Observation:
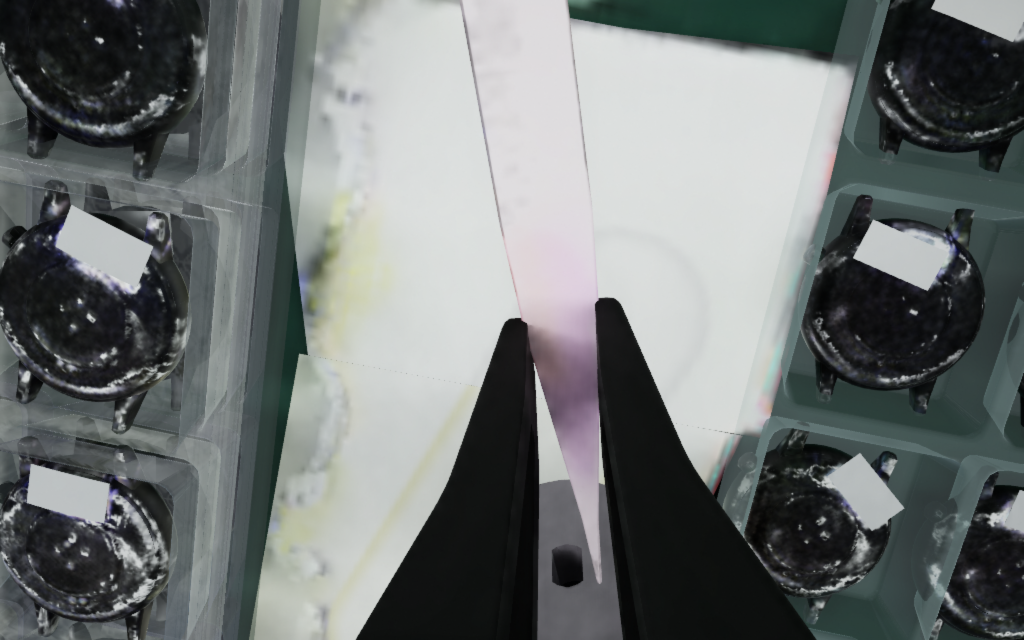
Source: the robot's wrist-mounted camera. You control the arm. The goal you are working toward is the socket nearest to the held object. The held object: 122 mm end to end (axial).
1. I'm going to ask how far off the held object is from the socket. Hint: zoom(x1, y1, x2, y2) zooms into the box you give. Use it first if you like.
zoom(470, 420, 690, 640)
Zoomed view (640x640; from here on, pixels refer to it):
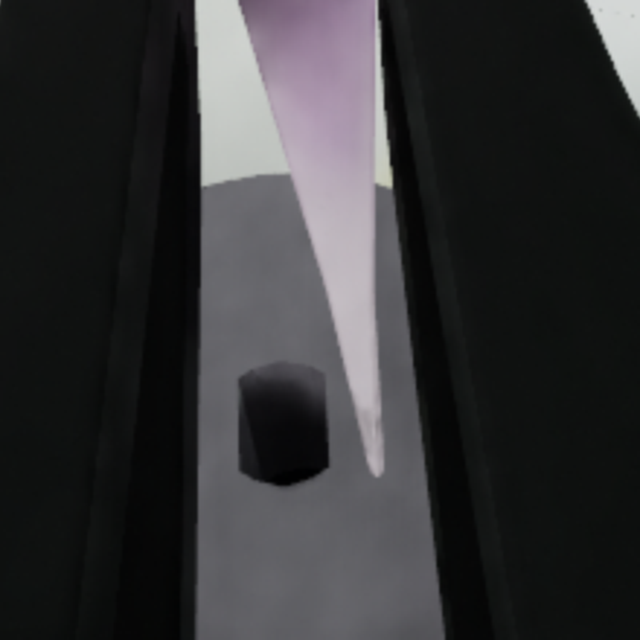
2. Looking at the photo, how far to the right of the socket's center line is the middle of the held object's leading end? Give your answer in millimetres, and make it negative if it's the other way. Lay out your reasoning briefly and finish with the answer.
Leading end at (375, 437), socket at (282, 422)
Gap along the axis ≈ 9.6 mm
Pushed straight in, it lands at (384, 497)
Its miss has a component of 85.8 px right
Scale that way ≈ 13.47 px/mm
Offset = 85.8 / 13.47 = 6.4 mm
Answer: 6.4
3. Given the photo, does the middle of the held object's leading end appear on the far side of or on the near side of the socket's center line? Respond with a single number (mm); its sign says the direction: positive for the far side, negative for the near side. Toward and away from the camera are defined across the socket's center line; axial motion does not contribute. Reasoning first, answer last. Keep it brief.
Leading end at (375, 437), socket at (282, 422)
Gap along the axis ≈ 9.6 mm
Pushed straight in, it lands at (384, 497)
Its miss has a component of 92.1 px to the near side
Scale that way ≈ 12.79 px/mm
Offset = 92.1 / 12.79 = 7.2 mm
Answer: -7.2
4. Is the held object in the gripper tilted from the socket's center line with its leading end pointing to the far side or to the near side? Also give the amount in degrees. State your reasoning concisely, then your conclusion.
If it were straight, the held object would be seen about 26° from end-on
It's seen about 30° from end-on
Its rear end leans 30 - 26 = 4° to the far side, so its leading end points to the near side
Answer: 4° to the near side
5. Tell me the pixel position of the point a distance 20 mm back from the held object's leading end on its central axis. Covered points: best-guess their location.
(351, 277)
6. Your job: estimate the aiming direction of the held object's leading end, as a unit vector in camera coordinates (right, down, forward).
[0.15, 0.73, 0.67]
